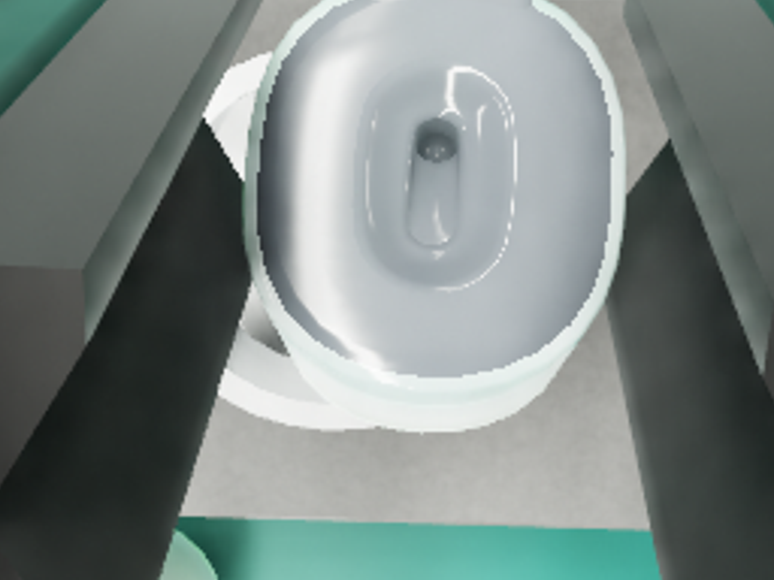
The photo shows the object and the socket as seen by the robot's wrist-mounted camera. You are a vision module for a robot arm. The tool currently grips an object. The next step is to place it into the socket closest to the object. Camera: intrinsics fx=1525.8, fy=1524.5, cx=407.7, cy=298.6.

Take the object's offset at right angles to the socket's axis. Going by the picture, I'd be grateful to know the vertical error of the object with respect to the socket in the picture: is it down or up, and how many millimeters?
Down, 1 mm

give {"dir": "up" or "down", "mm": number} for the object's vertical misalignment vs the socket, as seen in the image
{"dir": "down", "mm": 1}

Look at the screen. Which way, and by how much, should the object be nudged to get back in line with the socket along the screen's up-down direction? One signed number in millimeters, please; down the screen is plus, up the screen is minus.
-1 mm

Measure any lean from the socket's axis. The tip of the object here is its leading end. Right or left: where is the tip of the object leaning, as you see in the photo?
left

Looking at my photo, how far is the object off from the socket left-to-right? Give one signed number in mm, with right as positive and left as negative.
+9 mm

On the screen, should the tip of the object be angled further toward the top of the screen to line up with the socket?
Yes

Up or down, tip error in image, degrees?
Down 22°
